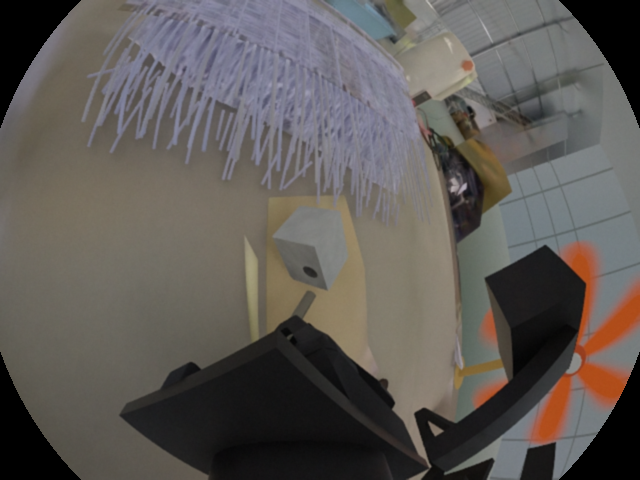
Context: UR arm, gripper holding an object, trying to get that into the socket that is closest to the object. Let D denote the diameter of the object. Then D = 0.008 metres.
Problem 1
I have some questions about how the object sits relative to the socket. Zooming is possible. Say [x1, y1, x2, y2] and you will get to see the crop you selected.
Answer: [260, 230, 360, 330]
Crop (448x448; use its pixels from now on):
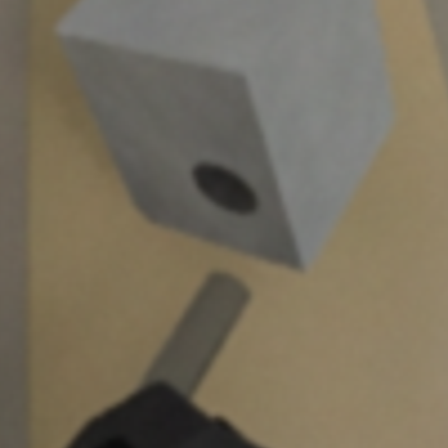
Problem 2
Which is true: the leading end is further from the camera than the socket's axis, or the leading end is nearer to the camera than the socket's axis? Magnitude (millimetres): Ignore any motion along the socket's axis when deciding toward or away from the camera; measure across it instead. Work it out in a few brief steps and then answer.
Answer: Leading end at (229, 286), socket at (225, 189)
Gap along the axis ≈ 11.5 mm
Pushed straight in, it lands at (263, 233)
Its miss has a component of 16.8 px further from the camera
Scale that way ≈ 2.85 px/mm
Offset = 16.8 / 2.85 = 5.9 mm
So: further, 5.9 mm
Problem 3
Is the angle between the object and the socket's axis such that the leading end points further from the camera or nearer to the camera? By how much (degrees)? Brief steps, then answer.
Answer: Leading end at (229, 286)
10 mm back along its center line: (201, 332)
If it were straight, that would be at (199, 334)
The difference has a component of 1.9 px nearer to the camera
At about 2.29 px/mm, that's 1.9 / 2.29 = 0.8 mm
Its rear end leans asin(0.8 / 10) = 5° that way, so its leading end points further from the camera
So: further, 5°
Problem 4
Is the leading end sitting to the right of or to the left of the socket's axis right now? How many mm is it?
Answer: right, 9.3 mm
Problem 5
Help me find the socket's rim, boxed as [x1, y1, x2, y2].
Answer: [197, 166, 253, 210]
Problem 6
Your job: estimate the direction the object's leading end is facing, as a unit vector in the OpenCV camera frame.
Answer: [0.43, -0.61, 0.66]
